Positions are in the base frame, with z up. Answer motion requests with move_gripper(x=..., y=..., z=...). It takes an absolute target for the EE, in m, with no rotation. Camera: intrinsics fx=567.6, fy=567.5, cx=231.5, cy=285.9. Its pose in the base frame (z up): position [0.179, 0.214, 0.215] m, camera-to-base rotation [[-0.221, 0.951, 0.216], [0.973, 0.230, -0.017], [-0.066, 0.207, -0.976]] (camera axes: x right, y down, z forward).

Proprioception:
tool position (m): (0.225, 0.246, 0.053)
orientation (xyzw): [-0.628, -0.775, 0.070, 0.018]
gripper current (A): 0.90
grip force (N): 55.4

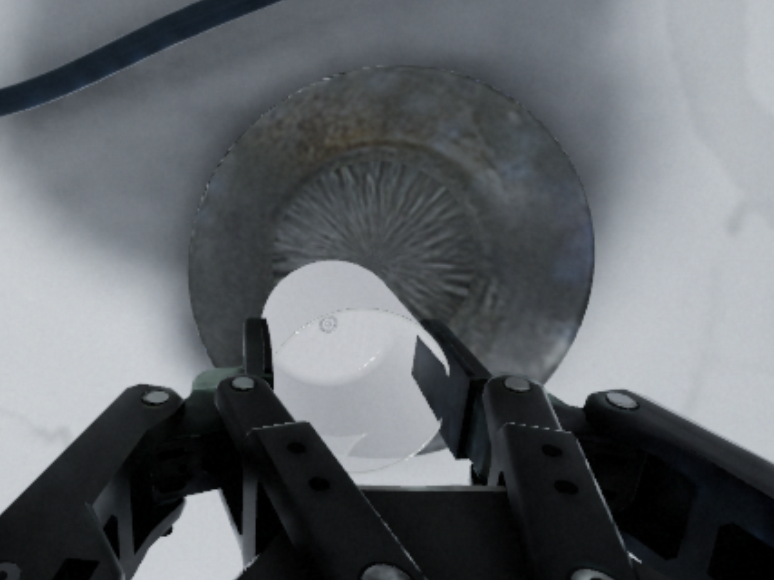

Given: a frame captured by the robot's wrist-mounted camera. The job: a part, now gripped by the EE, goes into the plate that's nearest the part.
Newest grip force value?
55.4 N

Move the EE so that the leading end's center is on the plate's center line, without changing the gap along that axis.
move_gripper(x=0.206, y=0.261, z=0.053)
